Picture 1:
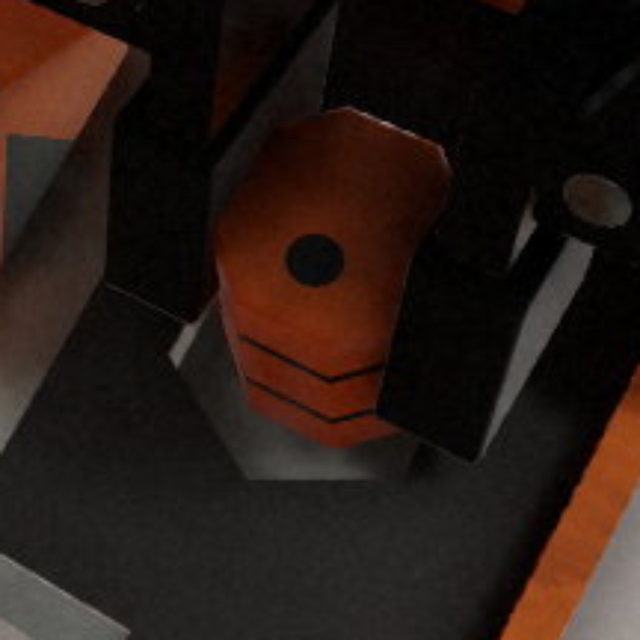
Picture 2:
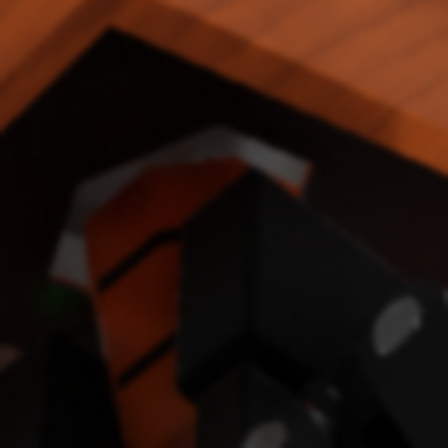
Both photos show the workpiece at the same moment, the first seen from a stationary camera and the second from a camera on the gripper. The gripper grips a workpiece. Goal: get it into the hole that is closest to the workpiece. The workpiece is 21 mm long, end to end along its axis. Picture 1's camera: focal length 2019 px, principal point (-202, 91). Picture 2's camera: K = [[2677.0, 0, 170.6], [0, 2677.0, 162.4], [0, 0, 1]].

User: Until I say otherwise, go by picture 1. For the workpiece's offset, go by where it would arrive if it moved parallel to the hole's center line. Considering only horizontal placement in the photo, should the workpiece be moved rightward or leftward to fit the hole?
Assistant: It should be moved leftward.
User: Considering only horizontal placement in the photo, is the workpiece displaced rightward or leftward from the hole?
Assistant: It's displaced rightward.
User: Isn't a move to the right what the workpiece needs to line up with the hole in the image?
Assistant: No
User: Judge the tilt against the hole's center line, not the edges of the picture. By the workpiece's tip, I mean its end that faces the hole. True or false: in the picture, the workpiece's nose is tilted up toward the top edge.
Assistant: False
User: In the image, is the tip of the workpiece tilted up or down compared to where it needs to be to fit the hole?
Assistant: down
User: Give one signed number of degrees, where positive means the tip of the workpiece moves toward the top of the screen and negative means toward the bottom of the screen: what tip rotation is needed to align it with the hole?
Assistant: 7
